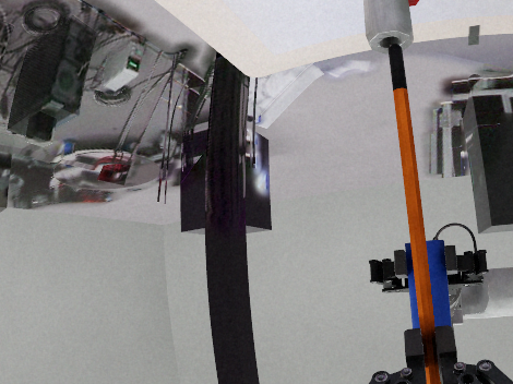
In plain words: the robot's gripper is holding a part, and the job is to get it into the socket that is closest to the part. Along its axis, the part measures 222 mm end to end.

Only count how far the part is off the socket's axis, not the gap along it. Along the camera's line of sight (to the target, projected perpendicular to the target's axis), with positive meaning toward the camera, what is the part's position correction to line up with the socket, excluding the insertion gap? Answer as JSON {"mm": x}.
{"mm": -1.9}
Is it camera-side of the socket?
Yes.
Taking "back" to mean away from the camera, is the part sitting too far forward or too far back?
too far forward
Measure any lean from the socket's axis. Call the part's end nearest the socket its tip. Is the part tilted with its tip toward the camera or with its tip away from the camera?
It's tilted 2° with its tip toward the camera.
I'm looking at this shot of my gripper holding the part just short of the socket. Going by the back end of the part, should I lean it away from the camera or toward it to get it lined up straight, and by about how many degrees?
Toward the camera, 2°
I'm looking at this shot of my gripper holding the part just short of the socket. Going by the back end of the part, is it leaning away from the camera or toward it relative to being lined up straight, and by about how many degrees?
Away from the camera, 2°
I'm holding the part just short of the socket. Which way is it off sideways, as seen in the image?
Right.
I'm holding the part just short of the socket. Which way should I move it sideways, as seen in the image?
Left.
